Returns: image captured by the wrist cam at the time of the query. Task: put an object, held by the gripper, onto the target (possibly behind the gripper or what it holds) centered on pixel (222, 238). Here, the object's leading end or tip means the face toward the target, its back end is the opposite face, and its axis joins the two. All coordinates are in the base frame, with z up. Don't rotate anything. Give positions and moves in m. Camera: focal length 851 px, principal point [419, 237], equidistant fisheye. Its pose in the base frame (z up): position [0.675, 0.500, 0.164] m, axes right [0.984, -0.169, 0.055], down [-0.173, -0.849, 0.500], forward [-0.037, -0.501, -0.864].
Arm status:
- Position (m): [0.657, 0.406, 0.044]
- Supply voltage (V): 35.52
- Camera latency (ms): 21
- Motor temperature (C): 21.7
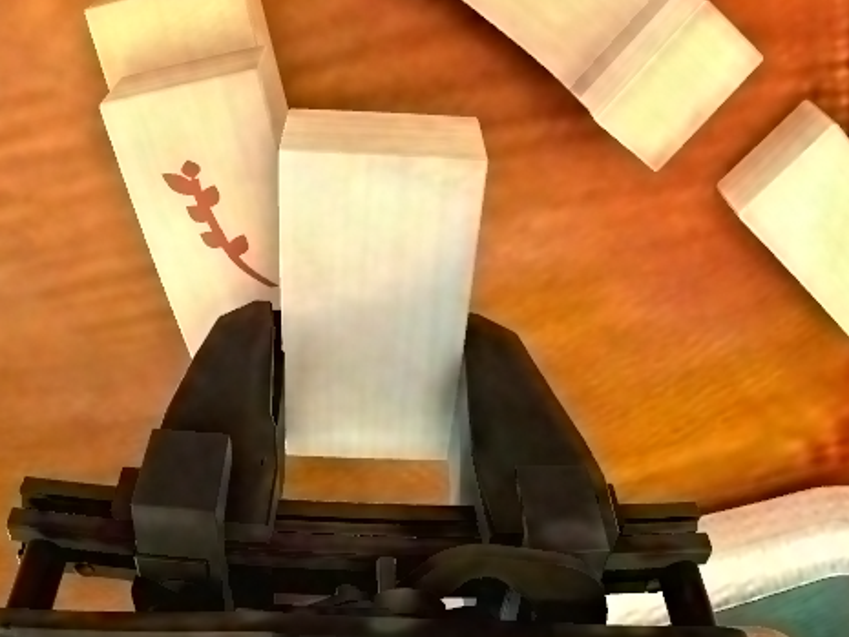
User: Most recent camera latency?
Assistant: 21 ms

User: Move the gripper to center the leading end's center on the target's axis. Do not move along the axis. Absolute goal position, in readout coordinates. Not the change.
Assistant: [0.630, 0.412, 0.044]

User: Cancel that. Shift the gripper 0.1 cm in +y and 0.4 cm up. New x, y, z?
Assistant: [0.657, 0.407, 0.048]
